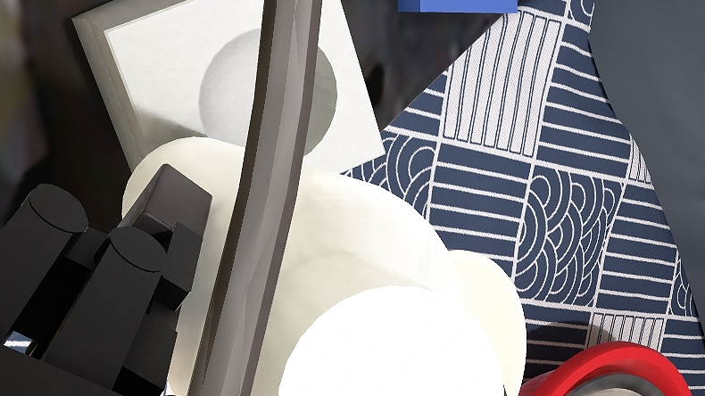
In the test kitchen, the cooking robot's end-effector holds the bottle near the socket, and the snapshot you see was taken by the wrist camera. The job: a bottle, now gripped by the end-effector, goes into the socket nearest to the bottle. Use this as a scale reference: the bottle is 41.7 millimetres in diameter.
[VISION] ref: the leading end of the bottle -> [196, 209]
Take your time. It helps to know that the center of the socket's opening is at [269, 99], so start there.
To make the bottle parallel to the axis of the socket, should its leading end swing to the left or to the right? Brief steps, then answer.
Leading end at [196, 209]
50 mm back along its center line: [216, 229]
If it were straight, that would be at [246, 266]
The difference has a component of 27.3 px to the left
At about 4.0 px/mm, that's 27.3 / 4.0 = 6.8 mm
Its tail end leans asin(6.8 / 50) = 8° that way, so its leading end points to the right
Answer: left
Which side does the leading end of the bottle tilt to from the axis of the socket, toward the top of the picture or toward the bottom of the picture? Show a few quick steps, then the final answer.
Leading end at [196, 209]
50 mm back along its center line: [216, 229]
If it were straight, that would be at [246, 266]
The difference has a component of 38.9 px toward the top of the picture
At about 3.88 px/mm, that's 38.9 / 3.88 = 10.0 mm
Its tail end leans asin(10.0 / 50) = 12° that way, so its leading end points toward the bottom of the picture
Answer: down
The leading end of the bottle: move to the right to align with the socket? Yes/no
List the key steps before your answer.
Leading end at [196, 209], socket at [269, 99]
Gap along the axis ≈ 9.2 mm
Pushed straight in, it lands at [188, 201]
Its miss has a component of 84.1 px to the left
Scale that way ≈ 3.29 px/mm
Offset = 84.1 / 3.29 = 25.6 mm
Answer: yes
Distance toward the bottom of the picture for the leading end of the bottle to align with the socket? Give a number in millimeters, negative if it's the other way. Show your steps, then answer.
Leading end at [196, 209], socket at [269, 99]
Gap along the axis ≈ 9.2 mm
Pushed straight in, it lands at [188, 201]
Its miss has a component of 93.8 px toward the bottom of the picture
Scale that way ≈ 3.27 px/mm
Offset = 93.8 / 3.27 = 28.7 mm
Answer: -28.7
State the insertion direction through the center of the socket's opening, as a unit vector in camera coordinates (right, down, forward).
[-0.38, -0.24, 0.90]
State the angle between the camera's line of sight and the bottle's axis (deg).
8 degrees
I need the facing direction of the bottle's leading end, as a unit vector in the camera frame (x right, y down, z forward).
[-0.24, -0.05, 0.97]
